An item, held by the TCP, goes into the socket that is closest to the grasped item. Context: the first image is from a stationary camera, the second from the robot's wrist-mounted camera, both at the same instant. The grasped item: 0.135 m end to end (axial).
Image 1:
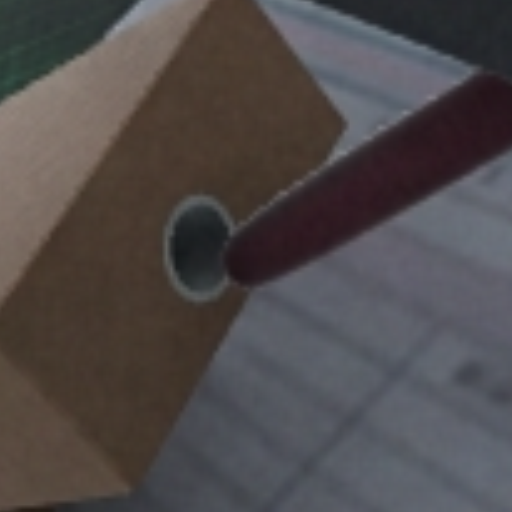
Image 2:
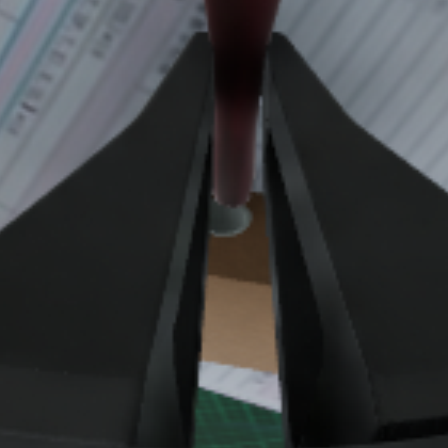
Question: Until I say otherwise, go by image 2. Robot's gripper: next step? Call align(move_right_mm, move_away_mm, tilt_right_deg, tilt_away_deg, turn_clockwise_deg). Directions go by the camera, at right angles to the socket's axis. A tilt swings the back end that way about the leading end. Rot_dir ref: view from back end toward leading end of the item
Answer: align(-1.9, -2.2, 0, 12, 0)
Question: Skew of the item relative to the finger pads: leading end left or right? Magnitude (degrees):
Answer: 1° left
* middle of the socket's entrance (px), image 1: (201, 248)
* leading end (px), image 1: (237, 264)
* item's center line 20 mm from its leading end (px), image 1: (362, 189)
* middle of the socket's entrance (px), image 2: (222, 217)
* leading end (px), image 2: (231, 199)
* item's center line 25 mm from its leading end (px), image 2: (234, 151)
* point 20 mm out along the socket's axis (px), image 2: (223, 165)
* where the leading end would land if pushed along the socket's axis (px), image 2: (231, 209)
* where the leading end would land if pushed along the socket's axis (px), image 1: (209, 273)
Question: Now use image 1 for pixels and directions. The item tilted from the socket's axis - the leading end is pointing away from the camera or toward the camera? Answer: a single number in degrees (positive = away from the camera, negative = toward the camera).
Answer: 8
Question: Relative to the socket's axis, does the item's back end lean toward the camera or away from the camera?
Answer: toward
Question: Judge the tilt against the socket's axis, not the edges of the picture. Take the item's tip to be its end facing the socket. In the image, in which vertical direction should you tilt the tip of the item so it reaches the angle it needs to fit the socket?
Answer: Up
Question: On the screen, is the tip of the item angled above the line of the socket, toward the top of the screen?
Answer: No
